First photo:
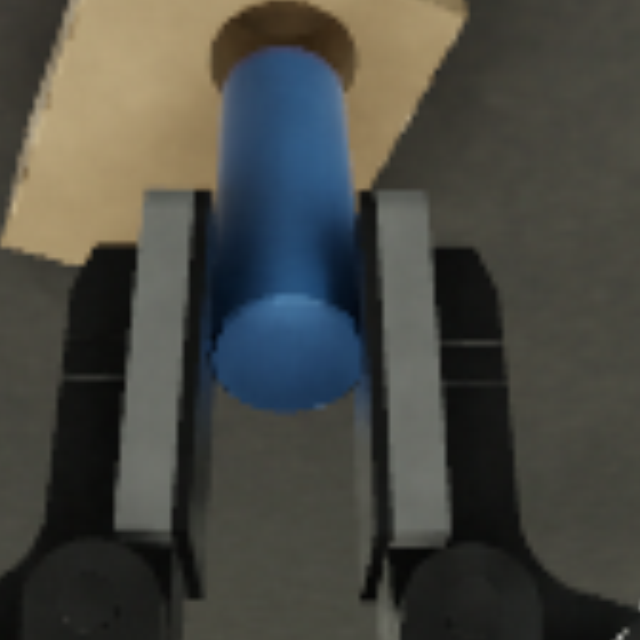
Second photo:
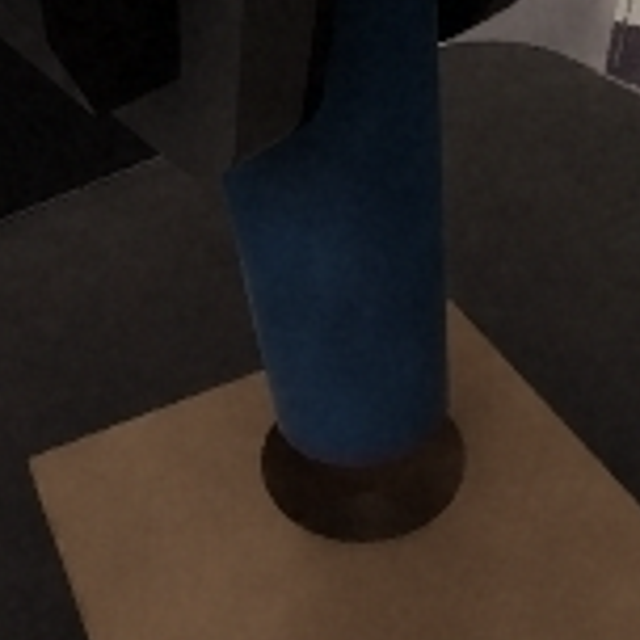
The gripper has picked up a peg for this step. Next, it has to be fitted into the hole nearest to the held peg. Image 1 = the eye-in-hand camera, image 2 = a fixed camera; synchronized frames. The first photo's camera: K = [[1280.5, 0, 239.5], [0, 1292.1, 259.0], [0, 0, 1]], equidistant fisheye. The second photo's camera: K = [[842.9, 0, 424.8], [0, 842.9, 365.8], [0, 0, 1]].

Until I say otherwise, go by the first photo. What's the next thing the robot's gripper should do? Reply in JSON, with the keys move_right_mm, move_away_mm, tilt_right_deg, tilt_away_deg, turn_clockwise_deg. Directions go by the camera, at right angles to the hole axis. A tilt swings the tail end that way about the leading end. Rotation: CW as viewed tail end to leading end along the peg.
{"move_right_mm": 0.1, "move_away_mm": -0.1, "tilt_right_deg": 0, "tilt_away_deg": 6, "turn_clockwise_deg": 0}
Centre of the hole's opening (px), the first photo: (283, 62)
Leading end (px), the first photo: (282, 97)
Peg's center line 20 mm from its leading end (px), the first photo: (284, 186)
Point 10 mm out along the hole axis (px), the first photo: (283, 108)
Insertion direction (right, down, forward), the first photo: [0.02, -0.70, 0.72]
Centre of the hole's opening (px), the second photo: (364, 454)
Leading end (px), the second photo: (363, 404)
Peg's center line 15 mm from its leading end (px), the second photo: (346, 271)
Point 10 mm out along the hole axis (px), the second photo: (362, 385)
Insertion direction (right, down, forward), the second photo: [-0.04, 0.70, 0.72]
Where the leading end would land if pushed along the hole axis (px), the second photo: (364, 455)
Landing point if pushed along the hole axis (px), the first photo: (282, 63)
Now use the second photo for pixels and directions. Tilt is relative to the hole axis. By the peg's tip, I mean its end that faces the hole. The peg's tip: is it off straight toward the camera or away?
Toward, by 4.2°.
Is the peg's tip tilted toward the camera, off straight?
Yes.
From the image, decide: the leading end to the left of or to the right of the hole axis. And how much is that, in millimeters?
0.0 mm
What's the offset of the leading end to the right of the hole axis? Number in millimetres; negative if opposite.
0.0
